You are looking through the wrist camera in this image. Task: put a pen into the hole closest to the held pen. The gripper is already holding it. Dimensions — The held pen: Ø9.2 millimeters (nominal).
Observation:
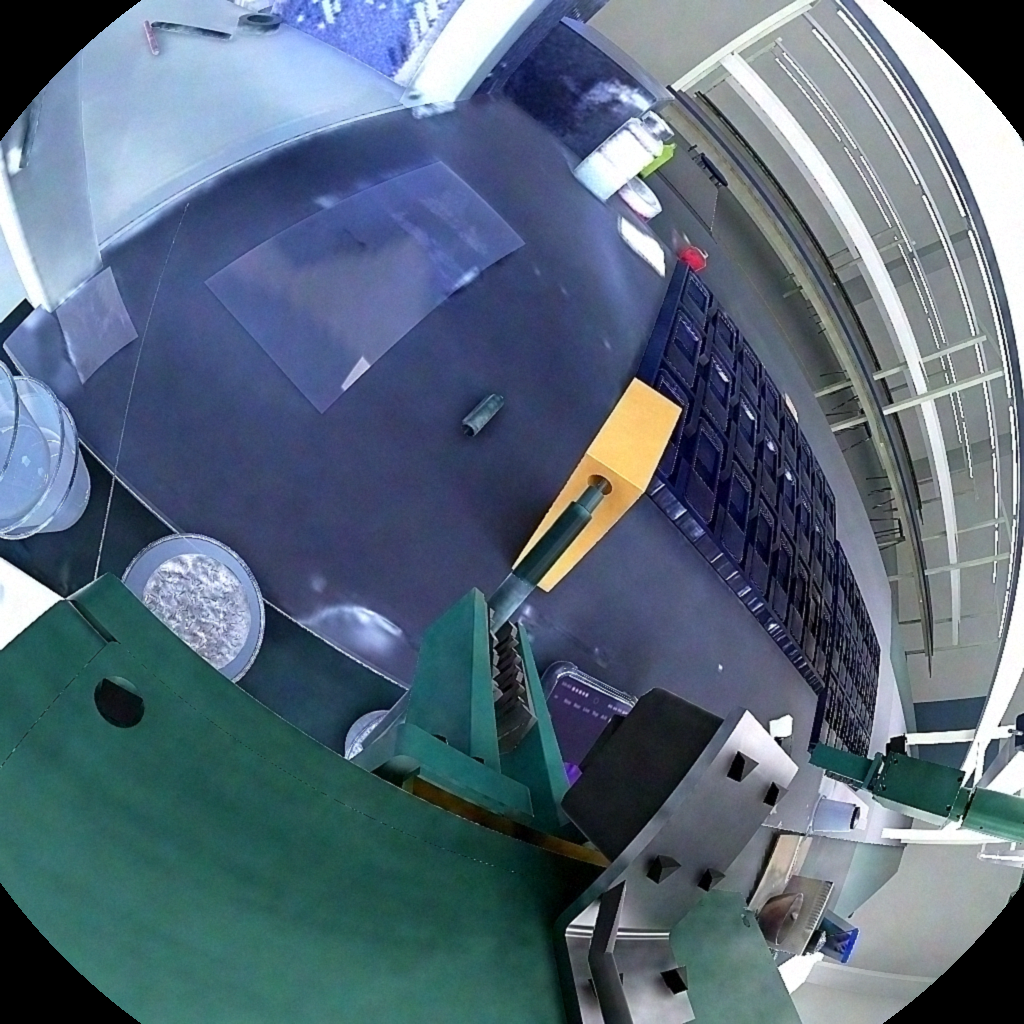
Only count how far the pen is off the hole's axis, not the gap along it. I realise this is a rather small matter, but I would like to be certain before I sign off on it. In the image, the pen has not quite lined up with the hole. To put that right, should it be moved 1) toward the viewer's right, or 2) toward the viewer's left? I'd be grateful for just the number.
2

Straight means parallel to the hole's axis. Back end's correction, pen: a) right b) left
a

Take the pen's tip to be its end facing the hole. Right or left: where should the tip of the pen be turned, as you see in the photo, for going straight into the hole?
left

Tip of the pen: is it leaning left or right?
Right.

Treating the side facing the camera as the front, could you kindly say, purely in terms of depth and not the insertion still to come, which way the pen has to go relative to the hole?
Toward the back

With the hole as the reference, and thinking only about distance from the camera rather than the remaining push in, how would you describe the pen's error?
Closer to the camera than the target

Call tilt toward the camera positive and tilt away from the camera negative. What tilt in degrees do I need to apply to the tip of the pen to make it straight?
-21°

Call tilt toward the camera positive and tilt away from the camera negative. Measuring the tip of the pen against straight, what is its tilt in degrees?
+21°

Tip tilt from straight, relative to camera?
21° toward the camera.
